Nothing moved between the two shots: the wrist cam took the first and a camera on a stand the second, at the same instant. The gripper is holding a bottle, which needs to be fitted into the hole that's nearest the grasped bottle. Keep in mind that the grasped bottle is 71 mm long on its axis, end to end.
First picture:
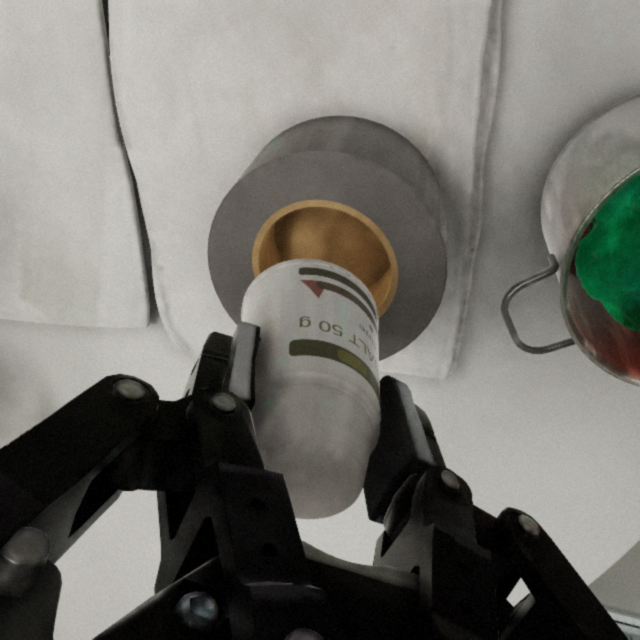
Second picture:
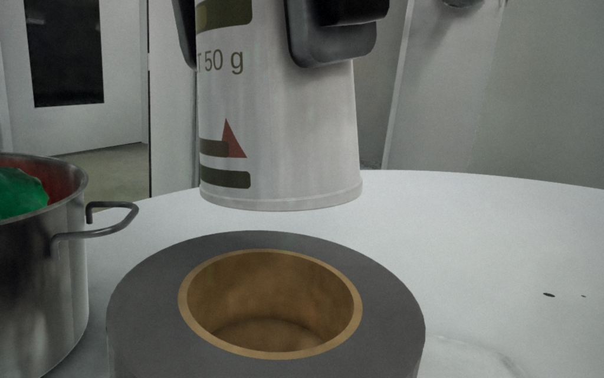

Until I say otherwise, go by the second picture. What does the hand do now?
Swing the bottle's rear end 6° right and 6° towards the camera, pivoting on its leading end. Then push it straight in.

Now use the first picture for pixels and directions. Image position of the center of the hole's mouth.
x=324, y=271

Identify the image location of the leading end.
x=310, y=318

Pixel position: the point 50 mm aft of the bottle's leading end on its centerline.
x=305, y=428

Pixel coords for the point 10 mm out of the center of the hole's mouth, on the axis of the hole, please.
x=320, y=284

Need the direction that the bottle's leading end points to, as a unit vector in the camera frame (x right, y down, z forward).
[0.01, -0.57, 0.82]

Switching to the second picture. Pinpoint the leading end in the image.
x=281, y=189

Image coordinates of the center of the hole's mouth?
x=271, y=292

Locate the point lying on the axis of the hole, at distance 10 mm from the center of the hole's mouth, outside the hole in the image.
x=274, y=262

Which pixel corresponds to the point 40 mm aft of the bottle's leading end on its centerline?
x=278, y=34

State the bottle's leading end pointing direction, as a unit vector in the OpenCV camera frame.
[0.01, 0.98, 0.22]

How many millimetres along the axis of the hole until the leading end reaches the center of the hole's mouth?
31.9 mm

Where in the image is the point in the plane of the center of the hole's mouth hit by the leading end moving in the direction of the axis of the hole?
x=272, y=290

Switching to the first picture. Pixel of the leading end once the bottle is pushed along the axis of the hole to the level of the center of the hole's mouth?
x=324, y=273
